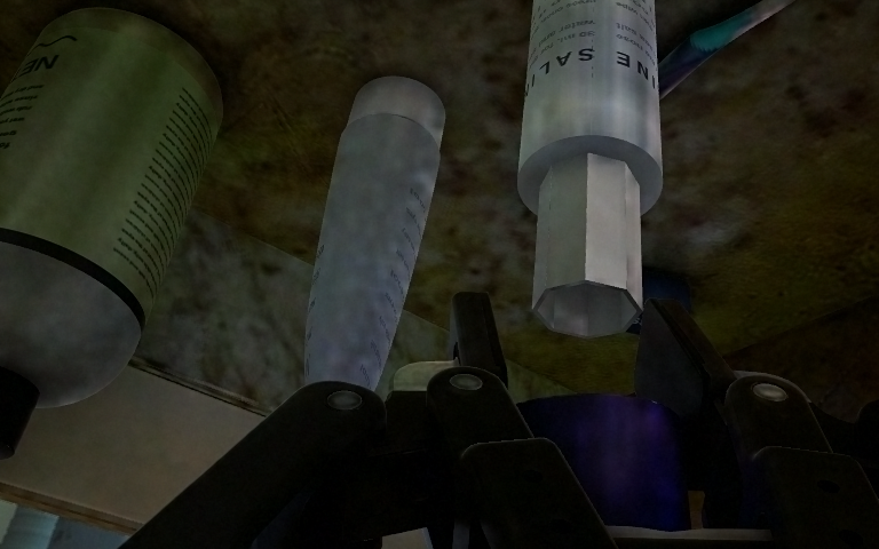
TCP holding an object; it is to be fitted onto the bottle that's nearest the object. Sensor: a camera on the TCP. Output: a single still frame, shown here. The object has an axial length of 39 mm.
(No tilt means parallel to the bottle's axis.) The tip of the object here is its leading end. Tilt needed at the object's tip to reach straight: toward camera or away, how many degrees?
Away, 7°
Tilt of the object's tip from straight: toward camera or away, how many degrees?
Toward, 7°
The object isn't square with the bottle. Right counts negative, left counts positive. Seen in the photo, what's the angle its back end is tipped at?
-5°
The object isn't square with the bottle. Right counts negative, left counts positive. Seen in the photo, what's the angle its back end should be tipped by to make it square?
5°
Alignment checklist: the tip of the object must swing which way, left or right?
right
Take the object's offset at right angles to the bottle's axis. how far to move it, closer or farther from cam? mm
farther, 12 mm
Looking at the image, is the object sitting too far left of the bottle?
Yes
